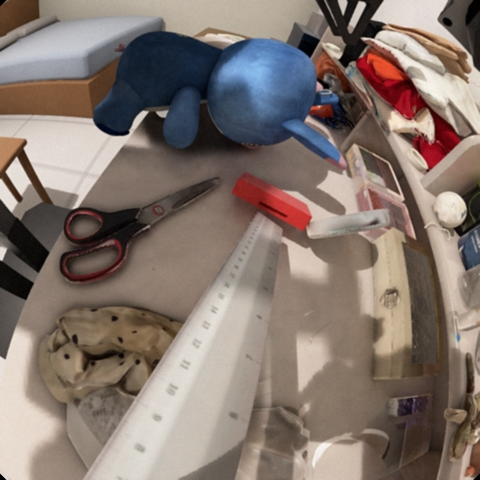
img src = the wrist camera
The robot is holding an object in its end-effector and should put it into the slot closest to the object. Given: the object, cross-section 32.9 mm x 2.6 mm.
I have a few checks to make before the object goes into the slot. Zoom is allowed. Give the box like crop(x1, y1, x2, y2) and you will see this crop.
crop(190, 190, 320, 320)
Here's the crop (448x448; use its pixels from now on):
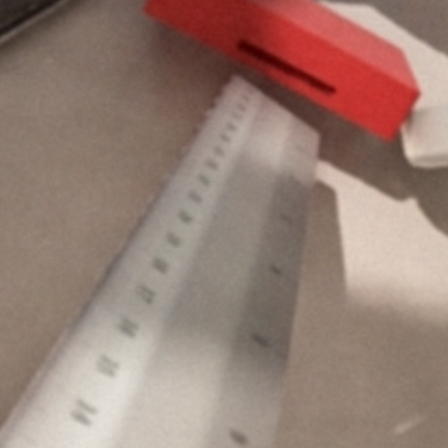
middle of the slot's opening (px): (286, 68)
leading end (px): (275, 106)
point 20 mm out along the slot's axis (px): (285, 88)
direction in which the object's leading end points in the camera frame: [0.21, -0.33, 0.92]
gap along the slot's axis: 2.1 mm
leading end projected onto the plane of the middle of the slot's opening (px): (275, 104)
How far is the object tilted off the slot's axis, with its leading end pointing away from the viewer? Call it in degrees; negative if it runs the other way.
+4
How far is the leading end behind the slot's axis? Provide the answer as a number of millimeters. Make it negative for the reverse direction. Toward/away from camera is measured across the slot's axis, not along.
+12.0
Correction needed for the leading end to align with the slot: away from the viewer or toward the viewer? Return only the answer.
toward
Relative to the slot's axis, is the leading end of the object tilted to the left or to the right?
right
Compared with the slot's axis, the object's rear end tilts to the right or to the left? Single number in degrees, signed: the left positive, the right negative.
+3
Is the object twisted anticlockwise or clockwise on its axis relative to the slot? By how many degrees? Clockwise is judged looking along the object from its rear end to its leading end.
clockwise, 7°
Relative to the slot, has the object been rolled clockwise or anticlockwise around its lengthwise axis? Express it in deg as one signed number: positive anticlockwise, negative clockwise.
-7
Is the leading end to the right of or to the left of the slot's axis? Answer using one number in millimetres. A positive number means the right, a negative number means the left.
-2.4
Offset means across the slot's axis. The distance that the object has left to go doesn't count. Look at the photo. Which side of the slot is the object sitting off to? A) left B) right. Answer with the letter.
A
